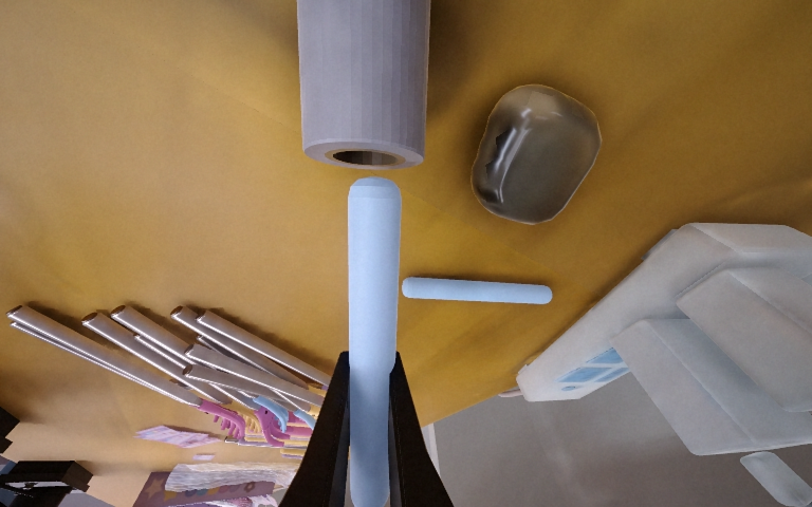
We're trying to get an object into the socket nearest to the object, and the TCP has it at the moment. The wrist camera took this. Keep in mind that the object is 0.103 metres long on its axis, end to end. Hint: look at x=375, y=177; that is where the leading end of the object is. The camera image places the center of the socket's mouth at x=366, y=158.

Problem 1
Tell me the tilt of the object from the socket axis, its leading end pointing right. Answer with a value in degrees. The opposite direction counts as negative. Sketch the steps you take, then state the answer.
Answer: Leading end at x=375, y=177
50 mm back along its center line: x=372, y=354
If it were straight, that would be at x=374, y=359
The difference has a component of 1.3 px left
At about 3.49 px/mm, that's 1.3 / 3.49 = 0.4 mm
Its back end leans asin(0.4 / 50) = 0° that way
So: 0

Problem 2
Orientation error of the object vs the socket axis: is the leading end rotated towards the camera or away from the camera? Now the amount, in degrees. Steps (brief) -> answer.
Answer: If it were straight, the object would be seen about 82° from end-on
It's seen about 84° from end-on
Its back end leans 84 - 82 = 2° away from the camera, so its leading end points towards the camera
So: towards, 2°

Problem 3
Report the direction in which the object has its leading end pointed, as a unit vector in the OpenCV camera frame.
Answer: [0.04, -0.98, -0.20]

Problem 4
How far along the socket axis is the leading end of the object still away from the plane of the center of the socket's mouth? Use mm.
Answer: 4.4 mm

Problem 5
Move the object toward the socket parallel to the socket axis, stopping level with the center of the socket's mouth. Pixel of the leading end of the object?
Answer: x=375, y=158
